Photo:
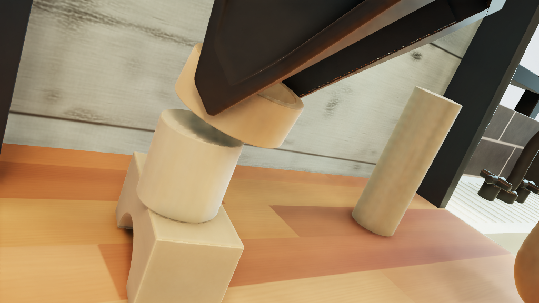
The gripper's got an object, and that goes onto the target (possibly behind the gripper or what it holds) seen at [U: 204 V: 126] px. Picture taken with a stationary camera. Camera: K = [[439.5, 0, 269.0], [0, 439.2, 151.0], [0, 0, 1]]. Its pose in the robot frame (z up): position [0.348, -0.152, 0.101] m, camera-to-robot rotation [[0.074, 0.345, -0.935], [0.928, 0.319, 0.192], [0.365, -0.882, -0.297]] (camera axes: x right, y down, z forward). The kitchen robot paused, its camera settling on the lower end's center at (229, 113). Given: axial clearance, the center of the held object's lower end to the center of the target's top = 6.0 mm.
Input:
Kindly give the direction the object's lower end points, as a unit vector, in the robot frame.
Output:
[-0.05, -0.15, -0.99]
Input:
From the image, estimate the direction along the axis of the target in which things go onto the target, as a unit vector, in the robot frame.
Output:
[0.00, 0.00, -1.00]
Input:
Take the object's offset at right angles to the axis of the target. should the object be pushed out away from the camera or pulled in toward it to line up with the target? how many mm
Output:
pulled in toward the camera, 4 mm
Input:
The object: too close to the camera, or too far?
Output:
Too far
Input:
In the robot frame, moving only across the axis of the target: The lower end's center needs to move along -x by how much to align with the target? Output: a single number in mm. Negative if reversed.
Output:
-4
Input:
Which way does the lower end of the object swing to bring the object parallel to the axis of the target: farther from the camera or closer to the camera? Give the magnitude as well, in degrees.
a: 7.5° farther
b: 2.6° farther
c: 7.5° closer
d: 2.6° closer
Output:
d
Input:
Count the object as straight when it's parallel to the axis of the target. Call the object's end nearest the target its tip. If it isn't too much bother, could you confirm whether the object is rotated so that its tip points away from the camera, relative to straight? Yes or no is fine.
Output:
Yes
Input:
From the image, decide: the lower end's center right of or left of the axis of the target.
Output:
right
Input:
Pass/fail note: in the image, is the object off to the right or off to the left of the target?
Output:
Off to the right
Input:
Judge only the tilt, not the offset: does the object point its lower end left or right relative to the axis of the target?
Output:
left
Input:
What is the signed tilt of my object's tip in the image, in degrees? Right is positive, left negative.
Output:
-8.7°
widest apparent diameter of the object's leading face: 122 px
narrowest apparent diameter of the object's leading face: 35 px
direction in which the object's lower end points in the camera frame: [-0.50, 0.81, 0.32]
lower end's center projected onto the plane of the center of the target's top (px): (223, 130)
